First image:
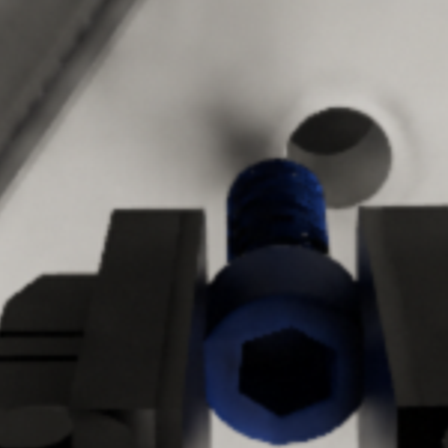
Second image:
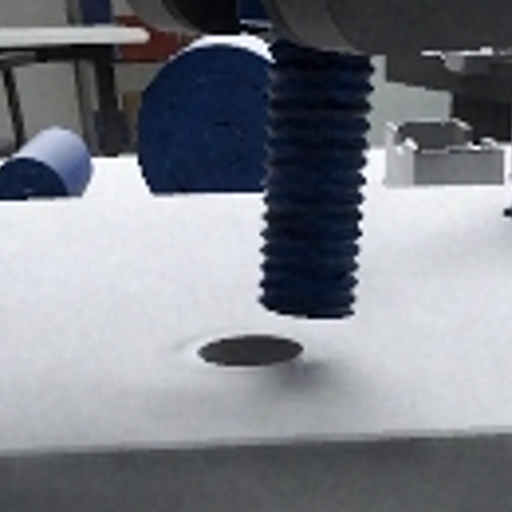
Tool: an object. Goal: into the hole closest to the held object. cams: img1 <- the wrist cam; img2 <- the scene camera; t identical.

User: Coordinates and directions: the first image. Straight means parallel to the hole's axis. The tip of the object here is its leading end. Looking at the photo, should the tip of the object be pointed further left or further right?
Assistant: It should be pointed further left.

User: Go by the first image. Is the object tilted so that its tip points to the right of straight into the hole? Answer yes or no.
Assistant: yes

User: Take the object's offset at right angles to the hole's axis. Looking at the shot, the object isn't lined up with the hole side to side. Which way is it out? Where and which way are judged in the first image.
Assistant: Left

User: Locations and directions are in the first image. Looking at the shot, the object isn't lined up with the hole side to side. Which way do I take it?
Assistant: Right

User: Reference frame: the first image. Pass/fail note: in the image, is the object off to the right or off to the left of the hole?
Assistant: Off to the left

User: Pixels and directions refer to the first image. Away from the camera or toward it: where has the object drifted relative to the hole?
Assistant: Away from it

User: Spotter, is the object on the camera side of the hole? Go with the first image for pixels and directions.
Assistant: No

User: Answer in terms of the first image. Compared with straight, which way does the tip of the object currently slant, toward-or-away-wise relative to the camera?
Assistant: Toward the camera

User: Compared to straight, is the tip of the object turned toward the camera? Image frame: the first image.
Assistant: Yes

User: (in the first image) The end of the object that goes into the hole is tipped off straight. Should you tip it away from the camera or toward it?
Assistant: away
